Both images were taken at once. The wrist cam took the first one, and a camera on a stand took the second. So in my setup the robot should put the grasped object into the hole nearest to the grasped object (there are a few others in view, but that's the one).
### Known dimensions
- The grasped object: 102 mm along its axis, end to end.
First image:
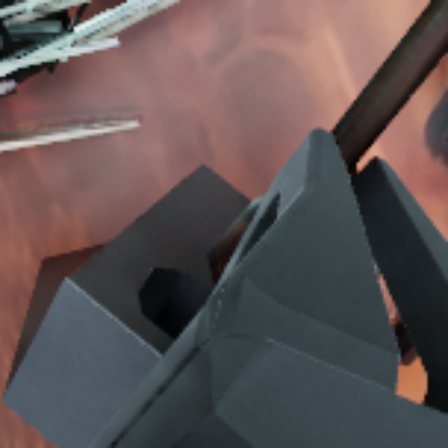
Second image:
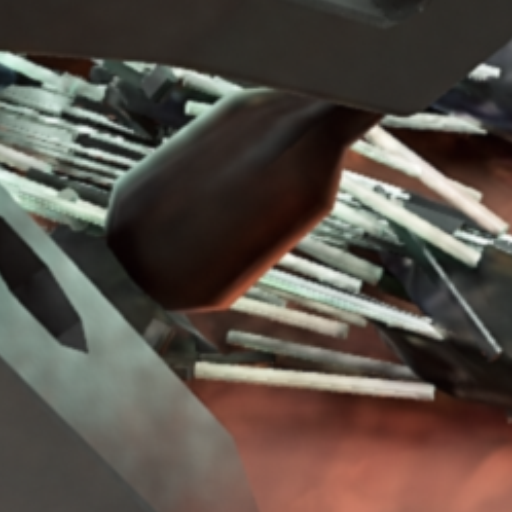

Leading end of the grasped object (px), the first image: [237, 282]
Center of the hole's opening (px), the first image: [180, 303]
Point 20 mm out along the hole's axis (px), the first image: [220, 243]
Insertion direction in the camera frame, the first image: [-0.49, 0.71, 0.50]
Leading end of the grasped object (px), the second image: [142, 270]
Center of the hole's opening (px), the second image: [30, 278]
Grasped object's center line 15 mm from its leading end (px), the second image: [249, 178]
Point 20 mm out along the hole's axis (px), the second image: [175, 170]
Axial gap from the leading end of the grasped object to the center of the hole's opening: 11.4 mm
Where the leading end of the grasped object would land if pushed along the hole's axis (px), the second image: [58, 332]
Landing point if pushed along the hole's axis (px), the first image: [213, 314]
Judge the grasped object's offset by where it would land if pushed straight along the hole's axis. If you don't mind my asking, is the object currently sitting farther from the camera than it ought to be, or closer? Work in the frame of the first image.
farther
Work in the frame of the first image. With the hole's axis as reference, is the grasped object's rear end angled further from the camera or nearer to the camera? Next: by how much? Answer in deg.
Nearer, 6 degrees
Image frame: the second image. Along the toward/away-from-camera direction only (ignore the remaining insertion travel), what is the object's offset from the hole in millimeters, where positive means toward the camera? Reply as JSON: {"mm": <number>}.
{"mm": 4.8}
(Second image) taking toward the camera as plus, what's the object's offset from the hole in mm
+4.8 mm
